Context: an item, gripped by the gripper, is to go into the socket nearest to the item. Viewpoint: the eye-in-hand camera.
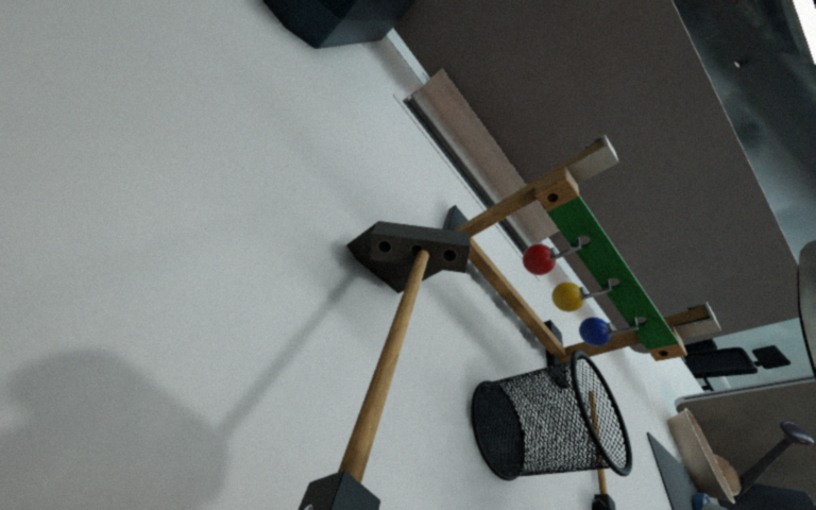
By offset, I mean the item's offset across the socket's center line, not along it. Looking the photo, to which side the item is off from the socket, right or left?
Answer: Right

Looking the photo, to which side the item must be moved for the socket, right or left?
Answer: Left

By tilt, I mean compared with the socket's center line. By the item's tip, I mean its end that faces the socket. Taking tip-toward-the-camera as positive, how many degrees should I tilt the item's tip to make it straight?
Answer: -3 degrees

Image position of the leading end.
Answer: [423, 254]

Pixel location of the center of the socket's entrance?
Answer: [416, 251]

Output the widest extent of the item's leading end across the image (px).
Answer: 12 px

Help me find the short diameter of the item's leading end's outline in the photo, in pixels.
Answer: 10 px

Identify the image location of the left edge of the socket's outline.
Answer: [410, 249]

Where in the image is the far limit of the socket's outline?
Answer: [415, 256]

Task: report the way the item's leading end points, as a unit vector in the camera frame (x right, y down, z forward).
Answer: [0.19, -0.46, 0.87]

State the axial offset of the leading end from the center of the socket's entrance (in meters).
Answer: 0.0036 m

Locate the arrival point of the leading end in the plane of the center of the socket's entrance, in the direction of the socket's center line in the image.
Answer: [423, 252]

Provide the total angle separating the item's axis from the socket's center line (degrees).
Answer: 4 degrees
